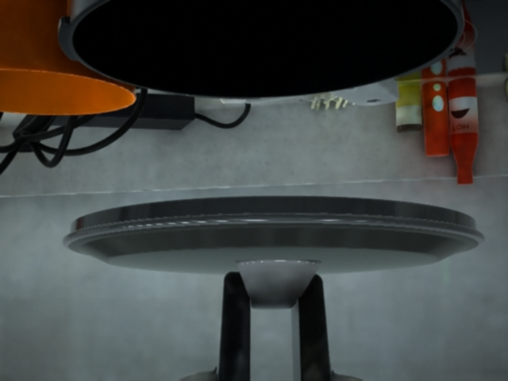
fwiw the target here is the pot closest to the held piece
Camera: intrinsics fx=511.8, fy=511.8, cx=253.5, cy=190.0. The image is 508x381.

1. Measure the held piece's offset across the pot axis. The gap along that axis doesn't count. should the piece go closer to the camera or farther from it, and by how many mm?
farther from the camera, 6.1 mm
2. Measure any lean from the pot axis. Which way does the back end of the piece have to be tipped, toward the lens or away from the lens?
Away from the lens
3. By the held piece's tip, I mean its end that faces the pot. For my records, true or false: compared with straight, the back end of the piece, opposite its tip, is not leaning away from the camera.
True
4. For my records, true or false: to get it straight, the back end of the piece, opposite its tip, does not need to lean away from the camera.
False
